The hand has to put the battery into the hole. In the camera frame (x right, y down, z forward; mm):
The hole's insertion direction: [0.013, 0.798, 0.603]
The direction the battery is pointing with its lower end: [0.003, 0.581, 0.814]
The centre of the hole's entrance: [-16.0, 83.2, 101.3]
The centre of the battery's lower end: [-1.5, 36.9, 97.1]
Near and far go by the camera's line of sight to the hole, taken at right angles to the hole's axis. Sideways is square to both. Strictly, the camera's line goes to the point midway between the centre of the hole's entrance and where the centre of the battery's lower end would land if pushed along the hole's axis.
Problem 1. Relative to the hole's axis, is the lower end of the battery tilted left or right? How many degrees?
3° right
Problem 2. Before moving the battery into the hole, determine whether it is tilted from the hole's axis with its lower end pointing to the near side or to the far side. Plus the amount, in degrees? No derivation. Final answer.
17° to the far side
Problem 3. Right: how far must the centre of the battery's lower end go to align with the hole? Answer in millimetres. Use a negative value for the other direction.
-20.3
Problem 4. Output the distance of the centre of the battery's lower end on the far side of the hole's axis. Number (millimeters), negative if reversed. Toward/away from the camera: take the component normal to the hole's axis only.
20.4
